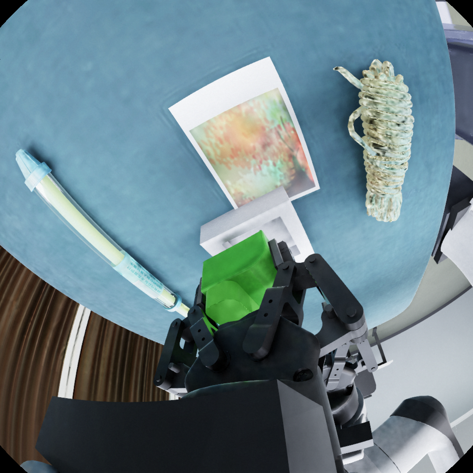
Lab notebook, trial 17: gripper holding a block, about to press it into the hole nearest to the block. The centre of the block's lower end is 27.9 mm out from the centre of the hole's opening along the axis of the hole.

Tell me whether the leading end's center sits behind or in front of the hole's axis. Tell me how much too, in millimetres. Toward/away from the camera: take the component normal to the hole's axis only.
in front, 9.0 mm

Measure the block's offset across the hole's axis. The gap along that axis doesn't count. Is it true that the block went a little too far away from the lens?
No

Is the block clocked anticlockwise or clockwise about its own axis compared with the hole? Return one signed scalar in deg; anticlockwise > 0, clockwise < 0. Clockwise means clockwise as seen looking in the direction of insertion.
1

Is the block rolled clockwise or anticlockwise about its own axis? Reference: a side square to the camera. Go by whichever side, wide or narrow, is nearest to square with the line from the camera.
anticlockwise

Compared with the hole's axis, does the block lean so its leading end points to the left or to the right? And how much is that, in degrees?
left, 1°

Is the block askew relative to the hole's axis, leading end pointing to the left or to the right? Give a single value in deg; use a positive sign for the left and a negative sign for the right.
1

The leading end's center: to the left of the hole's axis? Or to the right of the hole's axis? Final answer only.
left

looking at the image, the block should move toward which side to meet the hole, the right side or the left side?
the right side

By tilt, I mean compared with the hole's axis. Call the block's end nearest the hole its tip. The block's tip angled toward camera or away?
away
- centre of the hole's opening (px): x=263, y=249
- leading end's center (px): x=248, y=268
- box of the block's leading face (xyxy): [202, 229, 290, 298]
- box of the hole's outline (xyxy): [221, 216, 300, 275]
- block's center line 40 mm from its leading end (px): x=253, y=299
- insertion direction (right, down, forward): [-0.08, -0.69, 0.72]
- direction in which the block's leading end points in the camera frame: [-0.06, -0.53, 0.84]
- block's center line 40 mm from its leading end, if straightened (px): x=253, y=304
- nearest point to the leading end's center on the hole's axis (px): x=268, y=270
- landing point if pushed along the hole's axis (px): x=245, y=247
